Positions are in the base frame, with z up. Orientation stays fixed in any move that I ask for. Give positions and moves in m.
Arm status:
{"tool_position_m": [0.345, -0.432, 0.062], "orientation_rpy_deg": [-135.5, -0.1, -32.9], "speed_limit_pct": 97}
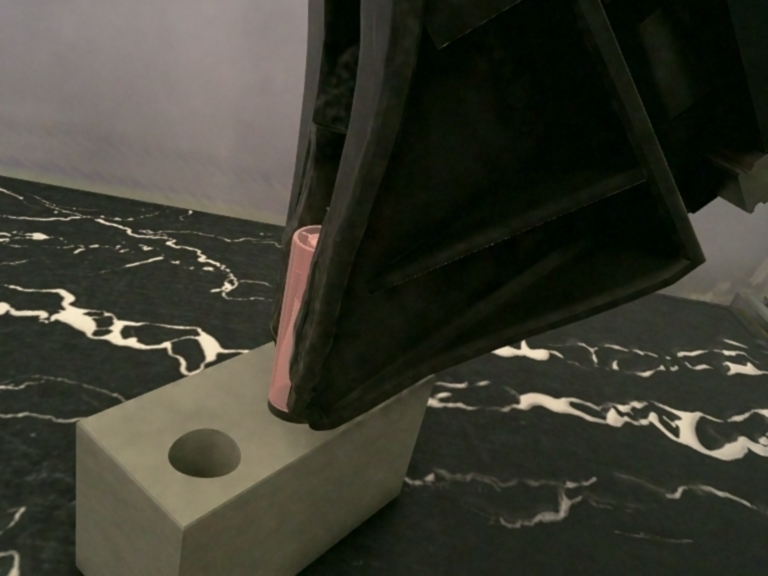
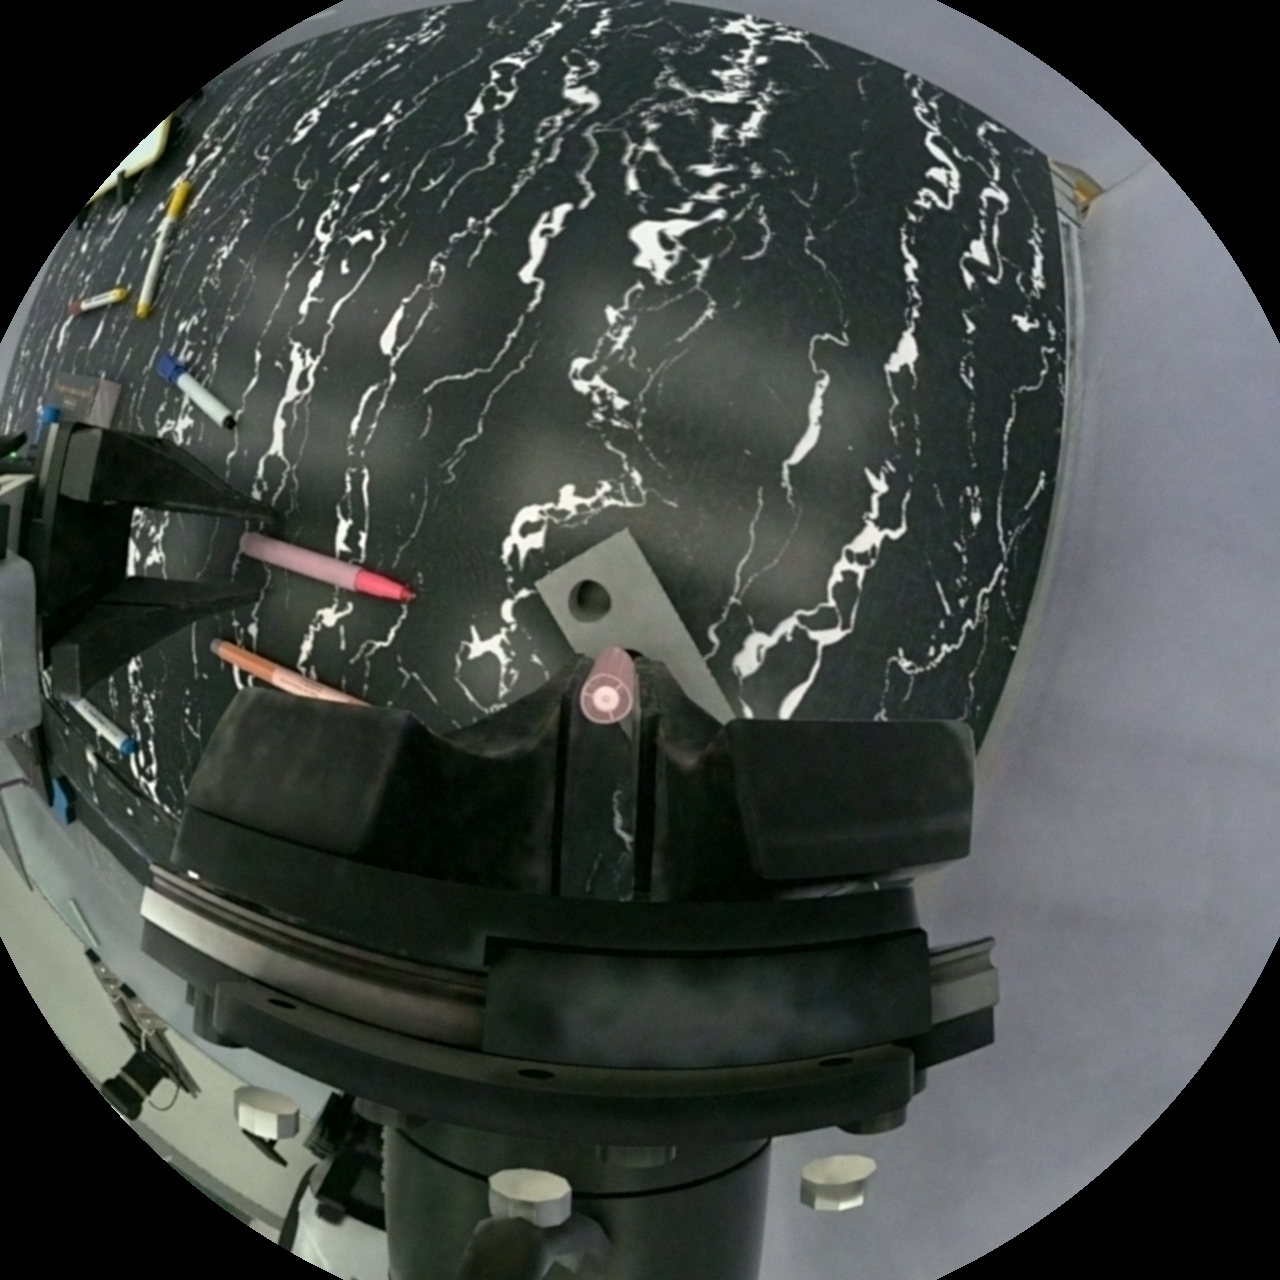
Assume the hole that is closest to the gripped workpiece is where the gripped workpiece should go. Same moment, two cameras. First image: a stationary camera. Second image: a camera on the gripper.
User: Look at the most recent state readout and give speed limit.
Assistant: 97%

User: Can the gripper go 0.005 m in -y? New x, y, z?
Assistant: [0.345, -0.437, 0.062]
